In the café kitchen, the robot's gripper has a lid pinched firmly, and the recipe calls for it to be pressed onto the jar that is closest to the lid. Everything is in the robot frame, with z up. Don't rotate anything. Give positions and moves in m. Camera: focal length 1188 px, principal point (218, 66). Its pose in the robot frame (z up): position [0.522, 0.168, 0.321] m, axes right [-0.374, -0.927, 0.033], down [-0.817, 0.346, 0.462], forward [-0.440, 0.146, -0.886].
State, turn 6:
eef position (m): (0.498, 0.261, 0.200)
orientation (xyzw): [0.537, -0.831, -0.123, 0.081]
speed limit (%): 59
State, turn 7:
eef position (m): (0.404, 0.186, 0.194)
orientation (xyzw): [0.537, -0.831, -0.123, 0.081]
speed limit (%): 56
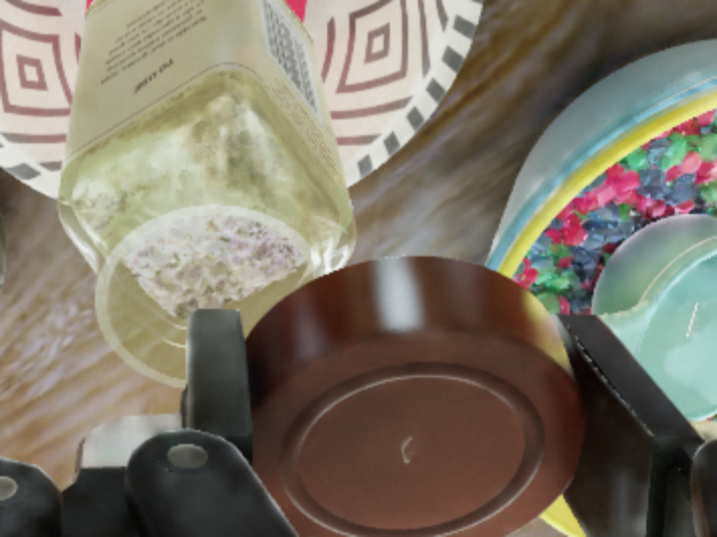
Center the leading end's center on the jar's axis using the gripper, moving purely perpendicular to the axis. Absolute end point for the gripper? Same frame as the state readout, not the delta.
(0.401, 0.213, 0.194)

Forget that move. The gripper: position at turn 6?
(0.498, 0.261, 0.200)
